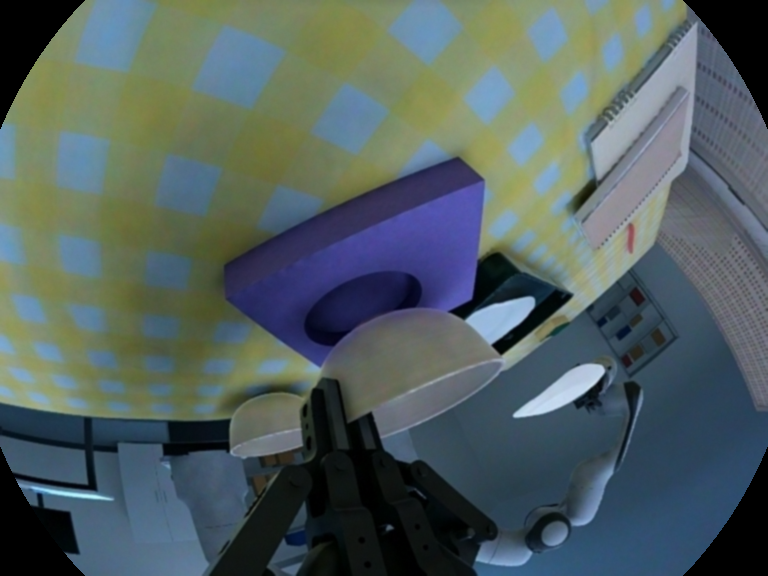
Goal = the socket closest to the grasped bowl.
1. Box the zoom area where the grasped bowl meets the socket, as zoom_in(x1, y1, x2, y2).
zoom_in(260, 220, 480, 440)
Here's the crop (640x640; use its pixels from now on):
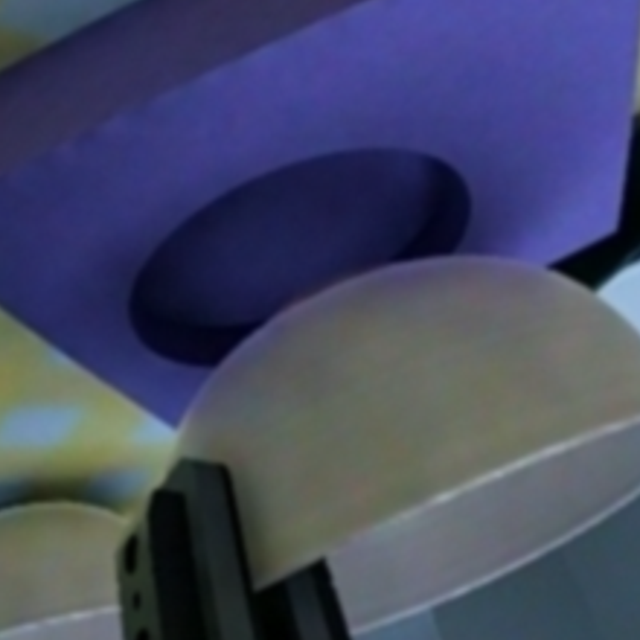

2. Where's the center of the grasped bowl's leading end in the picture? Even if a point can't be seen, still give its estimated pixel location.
[350, 325]

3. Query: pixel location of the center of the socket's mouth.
[306, 273]

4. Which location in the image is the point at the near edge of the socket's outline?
[261, 174]

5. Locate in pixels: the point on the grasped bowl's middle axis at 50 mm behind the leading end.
[440, 521]

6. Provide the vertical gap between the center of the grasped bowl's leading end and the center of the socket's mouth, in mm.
14.8 mm

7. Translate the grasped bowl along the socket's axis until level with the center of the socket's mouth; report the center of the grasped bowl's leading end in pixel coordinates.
[327, 273]

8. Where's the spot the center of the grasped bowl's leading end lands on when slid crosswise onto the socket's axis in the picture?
[329, 326]

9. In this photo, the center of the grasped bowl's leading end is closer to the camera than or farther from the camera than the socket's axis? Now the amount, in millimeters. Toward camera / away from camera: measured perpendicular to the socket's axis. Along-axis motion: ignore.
Farther, 4.0 mm

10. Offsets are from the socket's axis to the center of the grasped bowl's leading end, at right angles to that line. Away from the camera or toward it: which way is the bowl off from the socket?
away

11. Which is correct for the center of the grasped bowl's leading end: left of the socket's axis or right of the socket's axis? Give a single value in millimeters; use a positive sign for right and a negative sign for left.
4.5

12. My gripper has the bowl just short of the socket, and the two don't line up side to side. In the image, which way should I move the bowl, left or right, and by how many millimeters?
Left, 4.5 mm

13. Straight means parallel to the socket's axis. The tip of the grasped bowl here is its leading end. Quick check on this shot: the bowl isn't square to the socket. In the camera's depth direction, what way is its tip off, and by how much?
Away from the camera, 2°
